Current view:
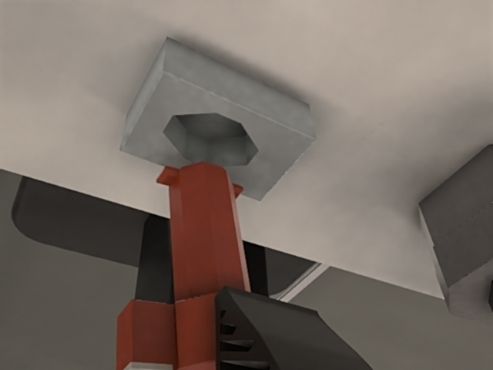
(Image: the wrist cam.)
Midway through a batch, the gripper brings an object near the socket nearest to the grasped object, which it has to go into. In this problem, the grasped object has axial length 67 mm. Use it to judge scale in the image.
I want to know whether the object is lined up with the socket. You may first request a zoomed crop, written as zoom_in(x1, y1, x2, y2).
zoom_in(60, 60, 330, 330)
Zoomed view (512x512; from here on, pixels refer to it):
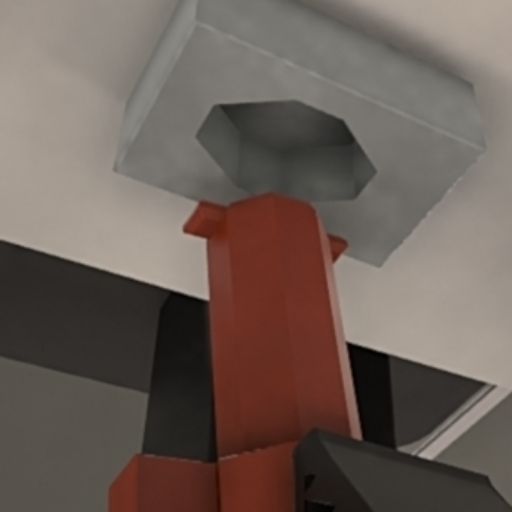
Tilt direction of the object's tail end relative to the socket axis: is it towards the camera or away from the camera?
Away
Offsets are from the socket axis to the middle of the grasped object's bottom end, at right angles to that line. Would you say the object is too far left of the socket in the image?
Yes
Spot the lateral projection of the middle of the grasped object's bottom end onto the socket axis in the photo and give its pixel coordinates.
(288, 187)
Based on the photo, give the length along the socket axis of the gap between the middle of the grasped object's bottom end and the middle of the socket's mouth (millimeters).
8.3 mm
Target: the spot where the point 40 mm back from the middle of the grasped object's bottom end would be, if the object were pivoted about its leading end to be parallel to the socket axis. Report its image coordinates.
(261, 422)
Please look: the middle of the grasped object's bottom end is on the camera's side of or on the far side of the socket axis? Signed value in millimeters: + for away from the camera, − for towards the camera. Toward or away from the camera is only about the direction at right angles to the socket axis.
10.0
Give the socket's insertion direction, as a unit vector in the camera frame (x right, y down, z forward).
[-0.04, -0.73, 0.68]
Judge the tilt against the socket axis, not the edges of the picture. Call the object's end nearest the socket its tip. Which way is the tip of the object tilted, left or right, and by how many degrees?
Left, 6.0 degrees
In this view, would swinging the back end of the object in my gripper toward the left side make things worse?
No
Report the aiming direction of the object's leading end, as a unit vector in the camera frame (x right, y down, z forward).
[-0.14, -0.76, 0.63]
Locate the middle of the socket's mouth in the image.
(288, 154)
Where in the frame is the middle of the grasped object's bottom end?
(266, 227)
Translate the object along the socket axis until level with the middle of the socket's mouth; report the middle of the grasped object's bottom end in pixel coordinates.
(267, 194)
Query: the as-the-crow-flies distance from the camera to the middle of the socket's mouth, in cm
16.5 cm
